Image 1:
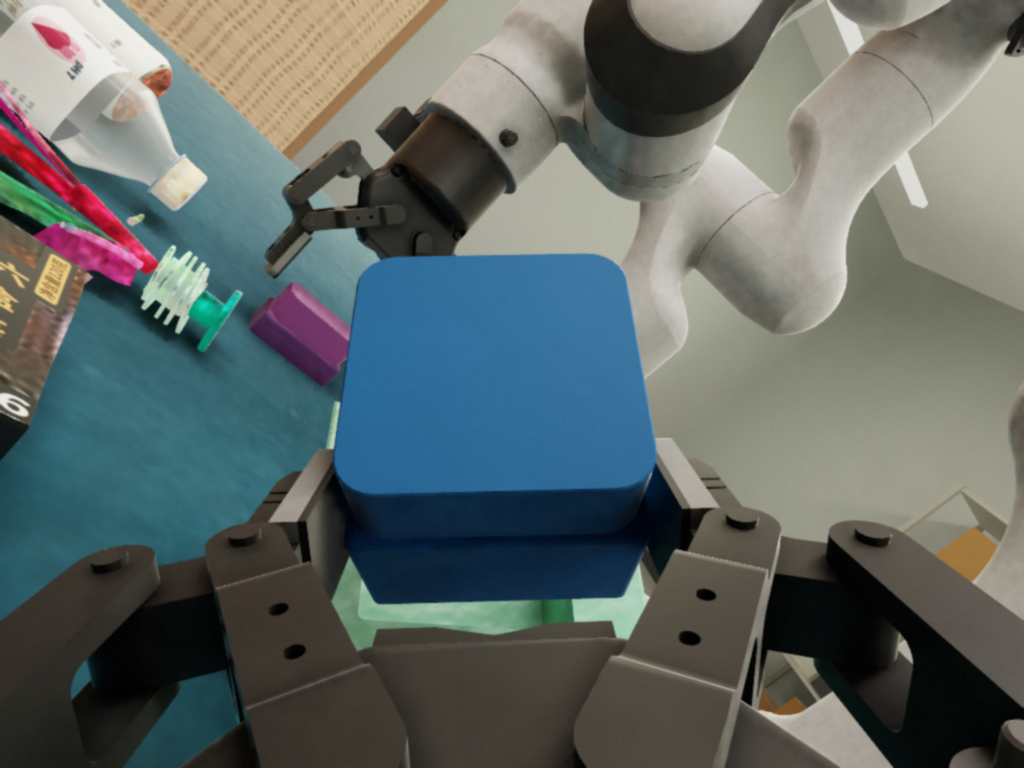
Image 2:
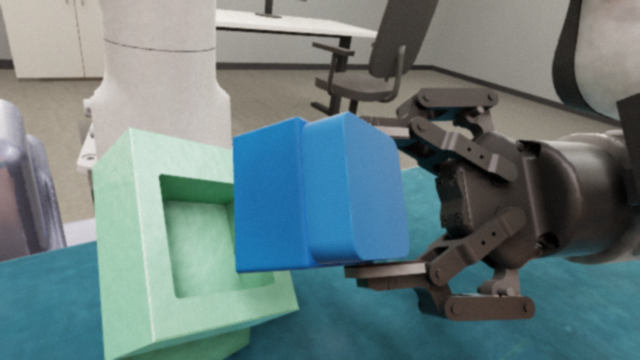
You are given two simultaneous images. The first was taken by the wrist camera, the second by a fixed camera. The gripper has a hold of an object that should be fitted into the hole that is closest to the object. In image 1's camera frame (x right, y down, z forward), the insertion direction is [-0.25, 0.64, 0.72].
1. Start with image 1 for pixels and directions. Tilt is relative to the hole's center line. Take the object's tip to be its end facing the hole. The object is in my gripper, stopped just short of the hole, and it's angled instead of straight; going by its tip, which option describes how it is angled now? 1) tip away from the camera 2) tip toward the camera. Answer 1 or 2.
1
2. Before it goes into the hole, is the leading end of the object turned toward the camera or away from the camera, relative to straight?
away
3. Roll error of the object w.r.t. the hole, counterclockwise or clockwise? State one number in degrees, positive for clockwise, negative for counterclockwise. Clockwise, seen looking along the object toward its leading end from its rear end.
0
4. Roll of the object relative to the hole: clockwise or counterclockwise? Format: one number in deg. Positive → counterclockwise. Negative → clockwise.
0
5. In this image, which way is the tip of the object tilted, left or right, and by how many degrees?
Right, 11 degrees
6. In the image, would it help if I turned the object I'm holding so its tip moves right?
No
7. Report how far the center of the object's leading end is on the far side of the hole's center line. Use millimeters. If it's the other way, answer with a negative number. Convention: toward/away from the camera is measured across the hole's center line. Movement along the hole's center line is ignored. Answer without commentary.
-8.1
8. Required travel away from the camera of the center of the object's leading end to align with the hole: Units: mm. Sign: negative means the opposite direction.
8.1
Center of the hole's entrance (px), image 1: (470, 527)
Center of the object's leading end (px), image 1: (497, 485)
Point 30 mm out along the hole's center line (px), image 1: (491, 478)
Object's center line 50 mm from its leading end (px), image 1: (494, 385)
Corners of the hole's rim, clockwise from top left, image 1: (378, 434), (557, 456), (575, 632), (357, 619)
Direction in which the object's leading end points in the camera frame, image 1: [0.00, 0.57, 0.82]
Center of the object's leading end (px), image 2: (277, 207)
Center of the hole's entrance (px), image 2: (221, 232)
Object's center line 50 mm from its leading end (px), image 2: (360, 193)
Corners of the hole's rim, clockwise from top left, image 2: (158, 173), (253, 186), (276, 284), (175, 299)
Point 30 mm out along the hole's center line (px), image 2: (254, 212)
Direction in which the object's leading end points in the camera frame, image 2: [-0.84, 0.17, 0.51]
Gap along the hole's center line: 39.3 mm
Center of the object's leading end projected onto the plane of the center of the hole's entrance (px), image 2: (232, 233)
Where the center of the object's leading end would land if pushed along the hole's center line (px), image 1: (469, 550)
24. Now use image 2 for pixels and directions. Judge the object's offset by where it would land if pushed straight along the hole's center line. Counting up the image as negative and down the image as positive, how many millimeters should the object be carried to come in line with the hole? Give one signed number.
-3.9 mm
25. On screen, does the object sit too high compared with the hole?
No
